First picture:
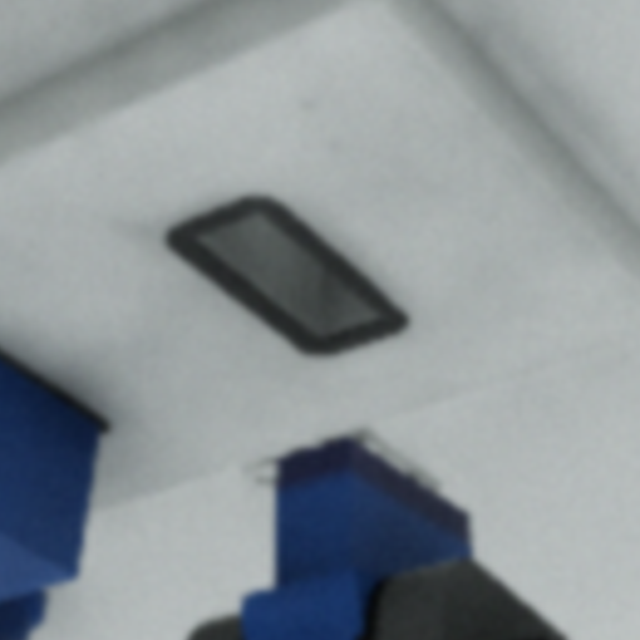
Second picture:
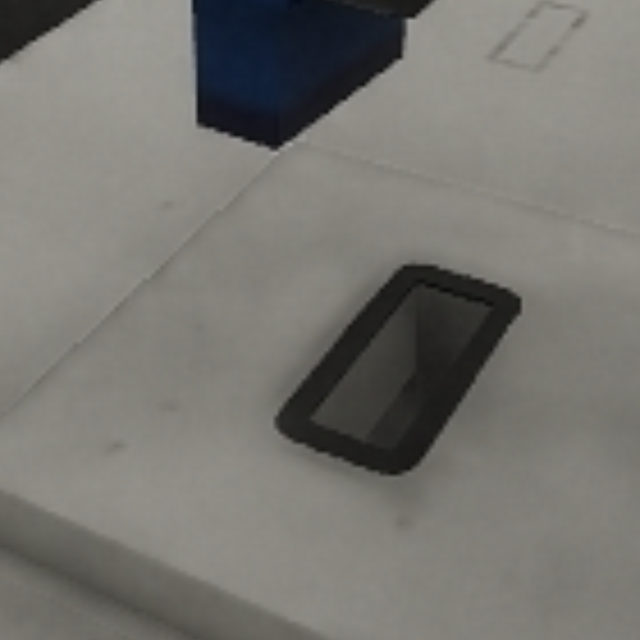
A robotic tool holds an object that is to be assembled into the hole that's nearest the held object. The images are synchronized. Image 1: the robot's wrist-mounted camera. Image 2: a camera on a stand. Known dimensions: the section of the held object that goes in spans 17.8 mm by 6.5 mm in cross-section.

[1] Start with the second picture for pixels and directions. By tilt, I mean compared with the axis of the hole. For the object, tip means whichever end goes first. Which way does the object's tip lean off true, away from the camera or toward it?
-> Toward

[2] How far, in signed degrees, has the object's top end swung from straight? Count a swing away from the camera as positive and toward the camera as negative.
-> +4°

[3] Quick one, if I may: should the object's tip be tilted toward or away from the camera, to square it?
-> Away

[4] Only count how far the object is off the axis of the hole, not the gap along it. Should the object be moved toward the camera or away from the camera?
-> toward the camera

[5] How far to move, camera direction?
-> 5.0 mm toward the camera.

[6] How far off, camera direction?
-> 5.0 mm too far from the camera.

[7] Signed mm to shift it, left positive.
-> -7.0 mm

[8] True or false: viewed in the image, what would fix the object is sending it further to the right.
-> True

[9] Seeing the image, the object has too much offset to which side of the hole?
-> The left

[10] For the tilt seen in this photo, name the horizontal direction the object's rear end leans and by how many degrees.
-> Right, 3°

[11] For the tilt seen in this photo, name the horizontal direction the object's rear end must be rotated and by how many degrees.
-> Left, 3°

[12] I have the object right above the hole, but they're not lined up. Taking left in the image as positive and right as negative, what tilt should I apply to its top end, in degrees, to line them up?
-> 3°
